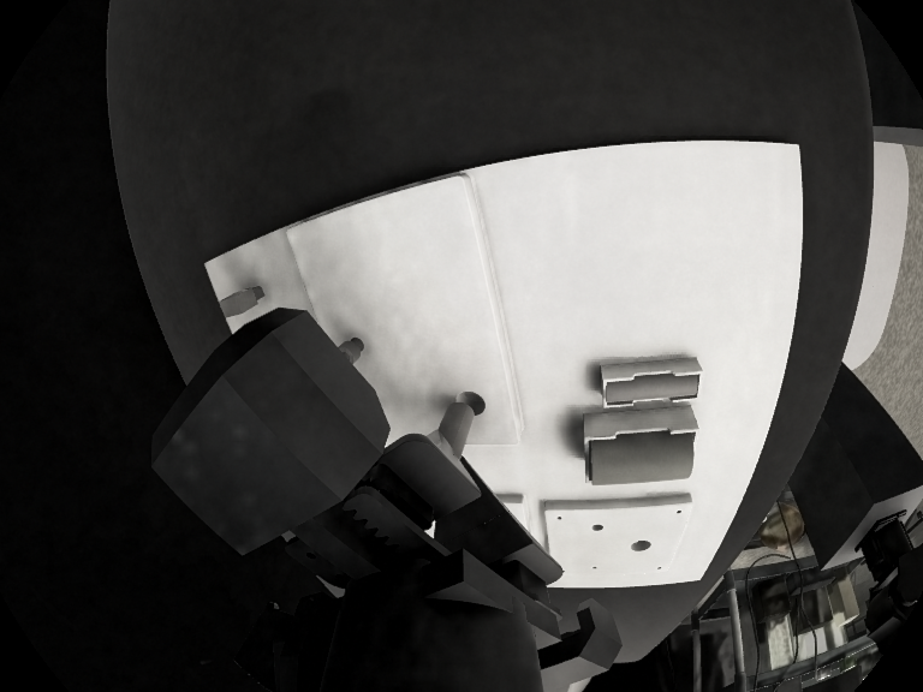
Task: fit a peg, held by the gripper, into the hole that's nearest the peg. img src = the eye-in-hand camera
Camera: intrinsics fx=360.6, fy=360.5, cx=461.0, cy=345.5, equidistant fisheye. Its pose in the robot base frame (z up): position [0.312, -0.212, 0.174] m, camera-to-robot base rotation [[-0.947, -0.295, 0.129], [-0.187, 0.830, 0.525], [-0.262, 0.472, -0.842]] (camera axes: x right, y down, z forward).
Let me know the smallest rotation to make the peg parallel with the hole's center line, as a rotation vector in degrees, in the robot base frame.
[0, 2, 0]
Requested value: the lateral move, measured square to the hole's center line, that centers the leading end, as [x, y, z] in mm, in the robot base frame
[-3.7, -4.8, 0.0]
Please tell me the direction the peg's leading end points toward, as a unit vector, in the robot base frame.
[0.03, 0.01, -1.00]
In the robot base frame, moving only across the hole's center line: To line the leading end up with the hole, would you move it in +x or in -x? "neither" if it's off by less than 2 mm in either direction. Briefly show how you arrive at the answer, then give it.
Move right ≈ 3.2 mm, along [-1.00, 0.10, 0.00]
Move away from the camera ≈ -5.1 mm, along [0.10, 1.00, 0.00]
x: 3.2 × -1.0 + -5.1 × 0.1 = -3.7 mm
Final answer: -x
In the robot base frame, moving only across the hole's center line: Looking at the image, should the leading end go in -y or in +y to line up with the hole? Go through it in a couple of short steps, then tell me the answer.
Move right ≈ 3.2 mm, along [-1.00, 0.10, 0.00]
Move away from the camera ≈ -5.1 mm, along [0.10, 1.00, 0.00]
y: 3.2 × 0.1 + -5.1 × 1.0 = -4.8 mm
Final answer: -y
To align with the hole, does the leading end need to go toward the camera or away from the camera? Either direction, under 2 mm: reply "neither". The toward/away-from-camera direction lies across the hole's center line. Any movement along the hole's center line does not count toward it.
toward
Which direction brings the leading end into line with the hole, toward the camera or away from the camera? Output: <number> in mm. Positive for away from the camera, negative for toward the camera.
-5.1
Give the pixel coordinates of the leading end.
(460, 412)
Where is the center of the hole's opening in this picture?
(470, 403)
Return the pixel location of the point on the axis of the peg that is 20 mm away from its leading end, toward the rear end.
(451, 436)
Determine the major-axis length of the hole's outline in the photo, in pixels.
30 px
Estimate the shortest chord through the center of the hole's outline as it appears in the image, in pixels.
23 px
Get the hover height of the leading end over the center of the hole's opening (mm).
4.3 mm
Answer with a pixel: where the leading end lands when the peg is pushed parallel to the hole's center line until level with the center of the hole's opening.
(462, 408)
